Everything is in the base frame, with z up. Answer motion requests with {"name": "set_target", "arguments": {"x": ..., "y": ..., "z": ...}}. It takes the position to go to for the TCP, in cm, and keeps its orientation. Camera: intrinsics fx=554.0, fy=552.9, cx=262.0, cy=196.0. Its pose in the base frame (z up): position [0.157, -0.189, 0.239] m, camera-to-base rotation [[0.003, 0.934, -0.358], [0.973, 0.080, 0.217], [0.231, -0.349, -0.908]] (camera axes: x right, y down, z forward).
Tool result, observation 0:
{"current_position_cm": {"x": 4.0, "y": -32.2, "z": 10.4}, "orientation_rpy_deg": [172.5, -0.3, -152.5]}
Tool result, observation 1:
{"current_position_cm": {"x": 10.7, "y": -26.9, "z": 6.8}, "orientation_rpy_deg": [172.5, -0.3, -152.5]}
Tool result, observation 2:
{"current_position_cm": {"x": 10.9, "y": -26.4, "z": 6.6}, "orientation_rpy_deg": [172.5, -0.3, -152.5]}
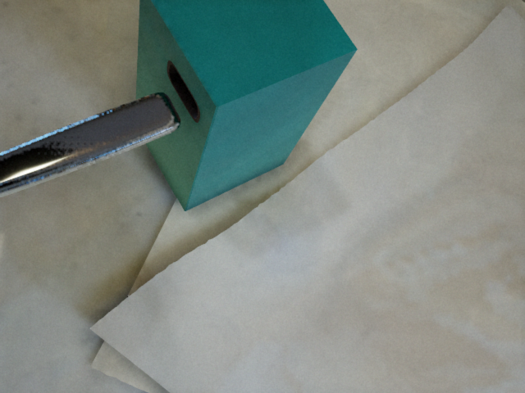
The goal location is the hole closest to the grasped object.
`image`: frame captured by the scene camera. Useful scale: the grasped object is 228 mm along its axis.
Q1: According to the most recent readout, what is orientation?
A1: [172.5, -0.3, -152.5]
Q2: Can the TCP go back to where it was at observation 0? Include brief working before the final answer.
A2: Now at {"x": 10.9, "y": -26.4, "z": 6.6}
Move by {"x": -6.9, "y": -5.8, "z": 3.8}
x: 10.9 - 6.9 = 4.0
y: -26.4 - 5.8 = -32.2
z: 6.6 + 3.8 = 10.4
Final answer: {"name": "set_target", "arguments": {"x": 4.0, "y": -32.2, "z": 10.4}}
